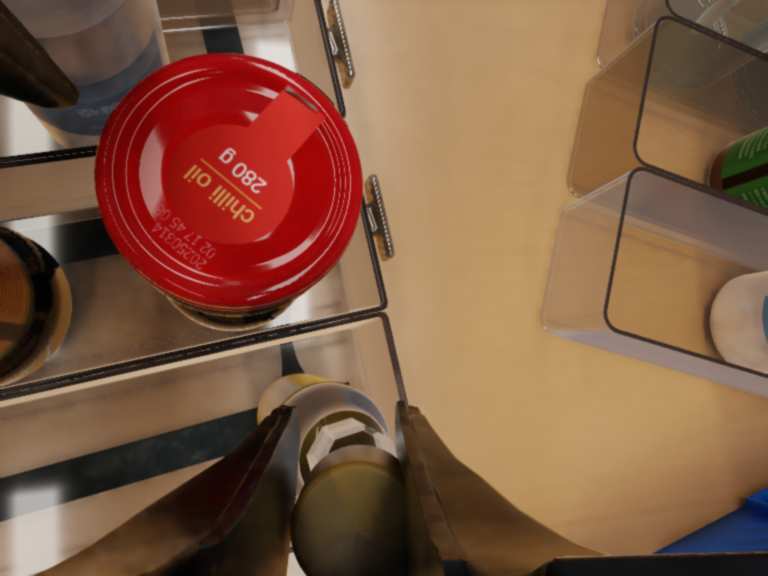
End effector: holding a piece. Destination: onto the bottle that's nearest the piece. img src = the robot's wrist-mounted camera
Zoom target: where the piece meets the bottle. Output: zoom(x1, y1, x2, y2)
zoom(260, 326, 510, 576)
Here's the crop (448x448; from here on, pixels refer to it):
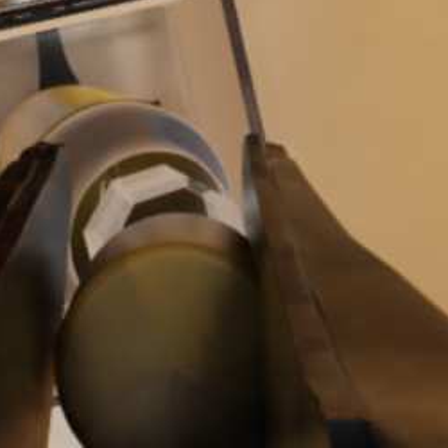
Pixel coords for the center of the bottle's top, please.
(177, 257)
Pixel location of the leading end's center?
(178, 318)
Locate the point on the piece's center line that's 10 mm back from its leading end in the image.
(176, 342)
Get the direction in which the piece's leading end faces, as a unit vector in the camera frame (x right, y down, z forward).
[-0.02, 0.07, 1.00]
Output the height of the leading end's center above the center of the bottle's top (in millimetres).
3.8
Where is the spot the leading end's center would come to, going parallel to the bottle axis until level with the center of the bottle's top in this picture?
(172, 311)
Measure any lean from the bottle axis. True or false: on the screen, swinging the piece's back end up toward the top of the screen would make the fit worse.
False
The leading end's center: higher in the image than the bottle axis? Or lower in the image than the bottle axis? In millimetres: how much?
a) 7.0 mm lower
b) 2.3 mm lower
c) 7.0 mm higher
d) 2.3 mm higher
a
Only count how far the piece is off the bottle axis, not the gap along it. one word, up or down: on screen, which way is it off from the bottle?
down
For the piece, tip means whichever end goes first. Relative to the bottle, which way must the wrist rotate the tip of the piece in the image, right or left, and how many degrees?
Left, 13 degrees
